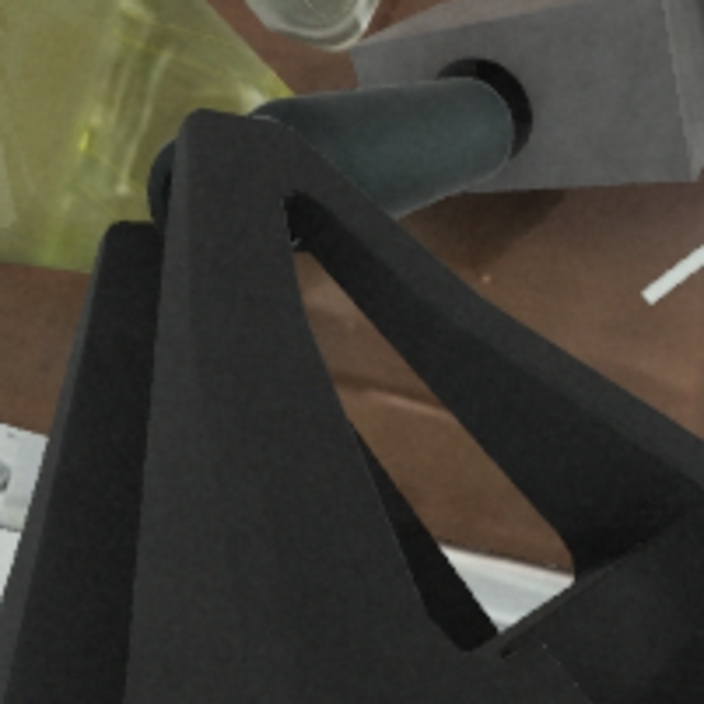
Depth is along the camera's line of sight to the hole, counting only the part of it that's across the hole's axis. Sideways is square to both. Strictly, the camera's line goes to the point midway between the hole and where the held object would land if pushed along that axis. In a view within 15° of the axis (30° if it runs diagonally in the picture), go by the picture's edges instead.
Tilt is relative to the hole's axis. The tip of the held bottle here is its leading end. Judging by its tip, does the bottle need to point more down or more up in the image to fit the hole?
up
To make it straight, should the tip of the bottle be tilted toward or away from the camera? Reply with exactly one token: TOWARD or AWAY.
TOWARD
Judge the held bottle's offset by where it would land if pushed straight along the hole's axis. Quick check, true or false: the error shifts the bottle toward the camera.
False
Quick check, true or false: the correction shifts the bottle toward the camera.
True
